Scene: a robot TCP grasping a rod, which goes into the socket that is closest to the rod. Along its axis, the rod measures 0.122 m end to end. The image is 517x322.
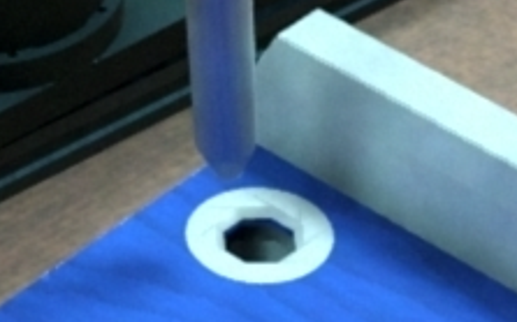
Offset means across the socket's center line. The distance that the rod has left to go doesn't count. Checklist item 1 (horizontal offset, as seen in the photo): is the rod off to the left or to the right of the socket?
Left

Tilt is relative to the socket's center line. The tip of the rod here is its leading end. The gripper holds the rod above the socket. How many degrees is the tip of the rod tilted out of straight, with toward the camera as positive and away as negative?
-4.4°

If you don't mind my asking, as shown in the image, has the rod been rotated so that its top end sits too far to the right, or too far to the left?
Its top end sits 4.2° too far to the left.

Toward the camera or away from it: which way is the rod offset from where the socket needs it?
Toward

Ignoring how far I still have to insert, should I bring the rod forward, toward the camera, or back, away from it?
I should bring it back.

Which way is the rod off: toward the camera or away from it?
Toward the camera, 2.9 mm.
